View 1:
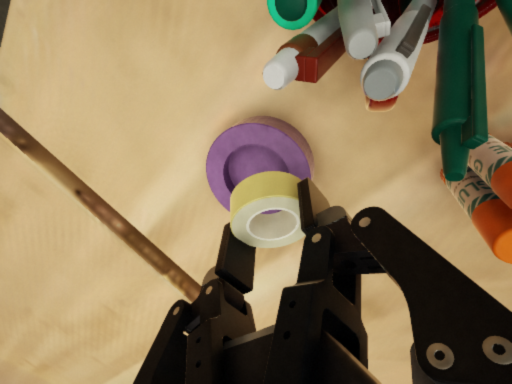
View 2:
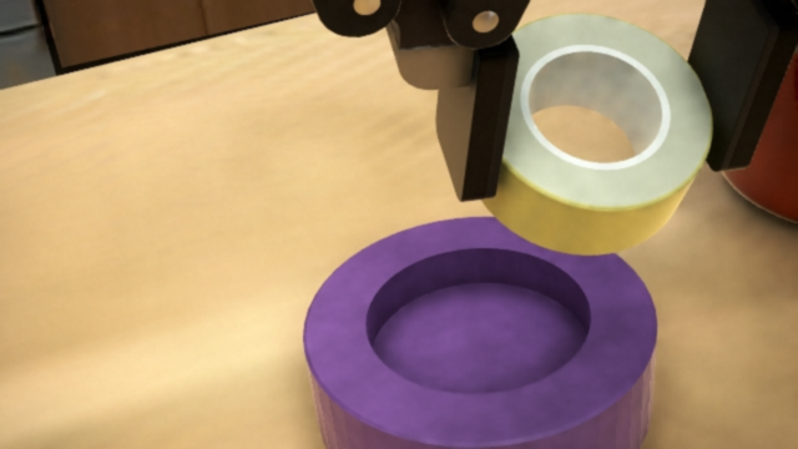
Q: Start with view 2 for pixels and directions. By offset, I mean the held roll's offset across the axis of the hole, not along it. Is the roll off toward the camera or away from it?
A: toward
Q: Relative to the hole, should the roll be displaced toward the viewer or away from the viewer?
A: Away from the viewer
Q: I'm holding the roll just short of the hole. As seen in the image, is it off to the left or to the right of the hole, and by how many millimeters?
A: To the right, 21.6 mm
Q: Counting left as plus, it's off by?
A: -21.6 mm
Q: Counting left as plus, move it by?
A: 21.6 mm
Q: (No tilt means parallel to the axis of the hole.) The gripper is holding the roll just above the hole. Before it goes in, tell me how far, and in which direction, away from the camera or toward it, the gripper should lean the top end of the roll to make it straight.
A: 26 degrees, away from the camera
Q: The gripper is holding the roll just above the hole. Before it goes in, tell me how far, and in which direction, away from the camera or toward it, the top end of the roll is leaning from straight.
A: 26 degrees, toward the camera
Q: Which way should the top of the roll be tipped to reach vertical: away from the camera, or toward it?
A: away
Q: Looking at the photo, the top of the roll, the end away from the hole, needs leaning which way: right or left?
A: left
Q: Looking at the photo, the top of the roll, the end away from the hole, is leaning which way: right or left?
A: right
